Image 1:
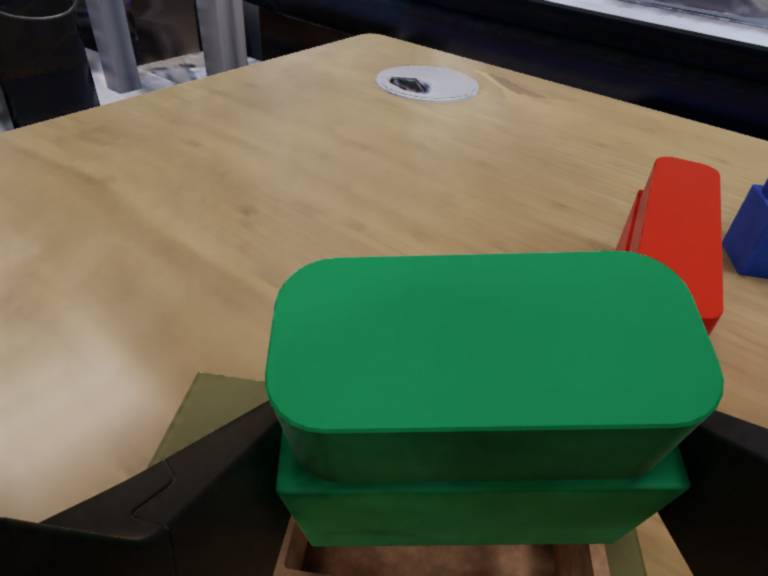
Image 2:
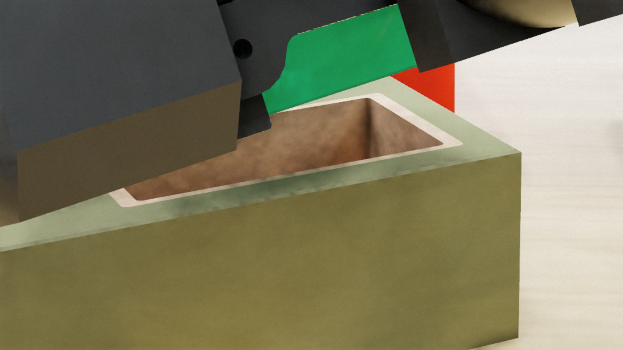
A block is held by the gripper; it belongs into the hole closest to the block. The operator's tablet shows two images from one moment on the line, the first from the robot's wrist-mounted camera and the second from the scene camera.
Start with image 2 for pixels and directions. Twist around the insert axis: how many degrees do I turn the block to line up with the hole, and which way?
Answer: 8°, clockwise

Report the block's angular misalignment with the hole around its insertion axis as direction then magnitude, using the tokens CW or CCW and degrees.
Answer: CCW 8

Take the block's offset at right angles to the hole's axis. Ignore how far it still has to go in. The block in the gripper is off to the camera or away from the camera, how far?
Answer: Away from the camera, 1.9 mm.

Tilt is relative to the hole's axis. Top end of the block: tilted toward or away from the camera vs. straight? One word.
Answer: toward

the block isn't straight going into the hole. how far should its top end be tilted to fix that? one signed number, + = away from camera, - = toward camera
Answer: +16°

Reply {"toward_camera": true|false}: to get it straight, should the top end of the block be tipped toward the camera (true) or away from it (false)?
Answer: {"toward_camera": false}

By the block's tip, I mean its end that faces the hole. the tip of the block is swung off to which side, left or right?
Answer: left

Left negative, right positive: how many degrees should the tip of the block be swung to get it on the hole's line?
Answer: 3°

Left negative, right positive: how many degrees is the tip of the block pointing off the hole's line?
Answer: -3°
